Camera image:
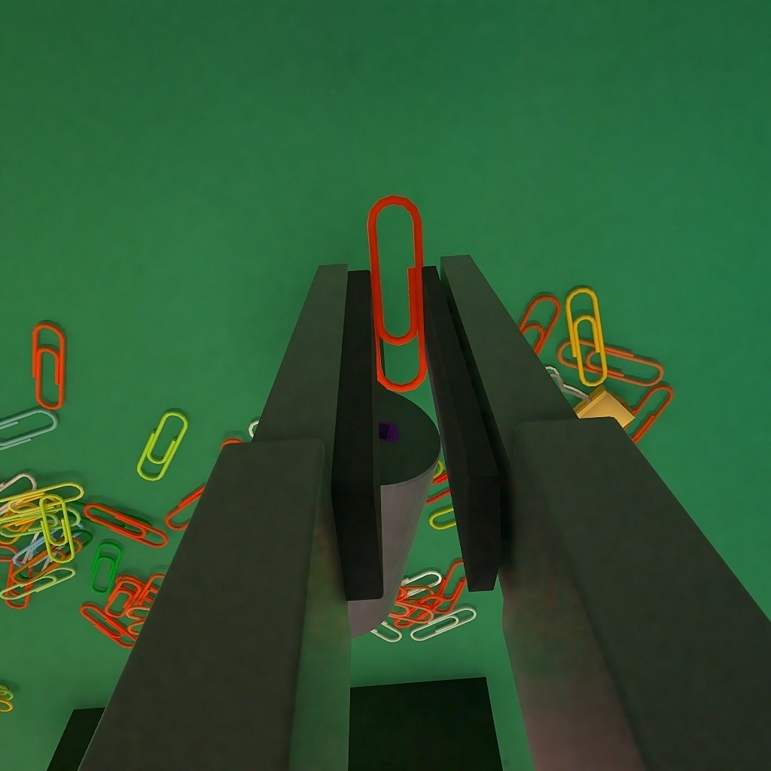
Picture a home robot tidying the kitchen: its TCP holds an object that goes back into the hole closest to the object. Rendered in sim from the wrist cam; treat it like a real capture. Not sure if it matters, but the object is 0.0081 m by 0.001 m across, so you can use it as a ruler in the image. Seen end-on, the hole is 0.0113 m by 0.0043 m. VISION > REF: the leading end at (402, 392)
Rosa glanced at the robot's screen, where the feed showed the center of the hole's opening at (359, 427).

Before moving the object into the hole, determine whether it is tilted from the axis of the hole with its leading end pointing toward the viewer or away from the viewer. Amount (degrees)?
Toward, 11°
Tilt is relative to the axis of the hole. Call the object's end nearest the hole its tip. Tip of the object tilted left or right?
Right
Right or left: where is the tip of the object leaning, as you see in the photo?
right
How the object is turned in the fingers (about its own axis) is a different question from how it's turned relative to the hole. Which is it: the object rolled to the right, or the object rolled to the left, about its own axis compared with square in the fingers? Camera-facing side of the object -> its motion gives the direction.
Left
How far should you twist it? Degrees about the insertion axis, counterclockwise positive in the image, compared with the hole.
+6
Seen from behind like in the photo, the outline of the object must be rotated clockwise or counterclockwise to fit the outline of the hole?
counterclockwise
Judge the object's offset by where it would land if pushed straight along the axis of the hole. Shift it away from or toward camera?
Away
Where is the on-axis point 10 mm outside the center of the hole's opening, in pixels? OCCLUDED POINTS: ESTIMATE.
(369, 378)
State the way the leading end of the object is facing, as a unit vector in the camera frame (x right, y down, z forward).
[0.07, 0.93, 0.35]
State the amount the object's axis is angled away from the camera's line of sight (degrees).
69°
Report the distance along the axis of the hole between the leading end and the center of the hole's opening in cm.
1.36 cm
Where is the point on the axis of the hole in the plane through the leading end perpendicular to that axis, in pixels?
(373, 359)
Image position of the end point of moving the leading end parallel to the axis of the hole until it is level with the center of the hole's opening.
(385, 462)
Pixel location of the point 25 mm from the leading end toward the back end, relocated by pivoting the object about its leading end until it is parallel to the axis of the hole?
(441, 226)
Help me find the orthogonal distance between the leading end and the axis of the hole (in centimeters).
0.93 cm
